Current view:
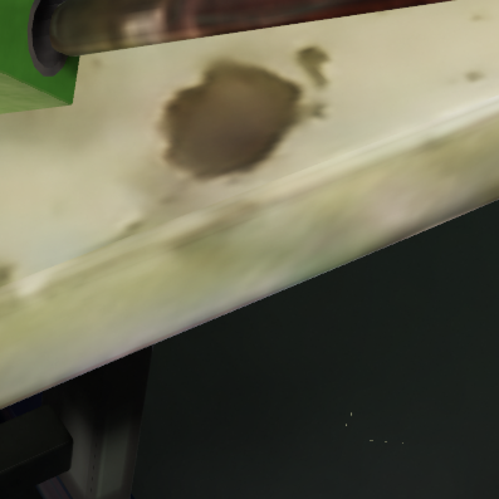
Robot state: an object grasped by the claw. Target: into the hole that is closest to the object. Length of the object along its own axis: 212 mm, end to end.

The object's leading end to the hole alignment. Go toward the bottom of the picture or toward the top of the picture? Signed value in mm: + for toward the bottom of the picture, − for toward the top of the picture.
0.2
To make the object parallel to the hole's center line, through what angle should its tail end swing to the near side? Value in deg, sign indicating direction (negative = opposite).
6
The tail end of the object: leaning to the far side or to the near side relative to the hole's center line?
far side
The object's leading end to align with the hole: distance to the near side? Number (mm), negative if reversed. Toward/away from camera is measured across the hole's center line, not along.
-0.1
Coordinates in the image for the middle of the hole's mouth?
[50, 30]
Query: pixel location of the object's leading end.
[57, 28]
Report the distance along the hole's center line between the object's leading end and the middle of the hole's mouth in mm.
2.2 mm
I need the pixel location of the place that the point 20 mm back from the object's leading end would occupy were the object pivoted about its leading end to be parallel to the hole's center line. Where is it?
[131, 15]
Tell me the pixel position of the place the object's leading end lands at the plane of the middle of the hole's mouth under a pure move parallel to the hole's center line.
[49, 30]
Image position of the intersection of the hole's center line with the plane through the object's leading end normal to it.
[58, 29]
